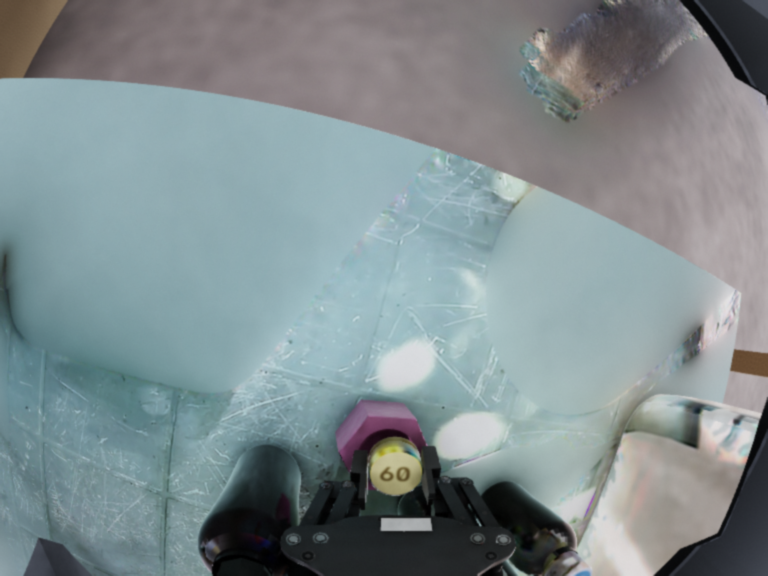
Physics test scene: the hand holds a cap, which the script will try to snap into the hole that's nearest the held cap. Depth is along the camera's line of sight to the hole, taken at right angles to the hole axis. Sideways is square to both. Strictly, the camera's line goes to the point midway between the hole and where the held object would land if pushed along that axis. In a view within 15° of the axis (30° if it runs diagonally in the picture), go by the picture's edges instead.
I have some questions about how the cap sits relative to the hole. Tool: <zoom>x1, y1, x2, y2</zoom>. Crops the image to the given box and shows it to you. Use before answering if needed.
<zoom>330, 390, 460, 520</zoom>
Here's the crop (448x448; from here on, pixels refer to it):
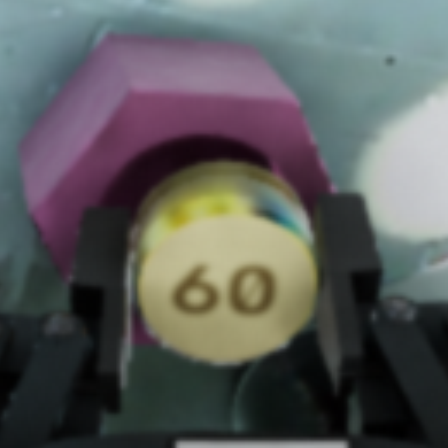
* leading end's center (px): (221, 238)
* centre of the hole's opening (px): (195, 226)
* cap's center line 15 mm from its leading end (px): (224, 282)
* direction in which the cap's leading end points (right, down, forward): [-0.01, -0.01, 1.00]
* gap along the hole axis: 5.5 mm
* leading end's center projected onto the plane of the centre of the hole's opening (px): (214, 224)
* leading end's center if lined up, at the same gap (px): (202, 241)
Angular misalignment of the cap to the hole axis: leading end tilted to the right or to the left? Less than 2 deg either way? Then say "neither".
right
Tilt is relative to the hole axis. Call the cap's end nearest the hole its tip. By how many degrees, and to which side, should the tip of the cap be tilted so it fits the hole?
10° to the left
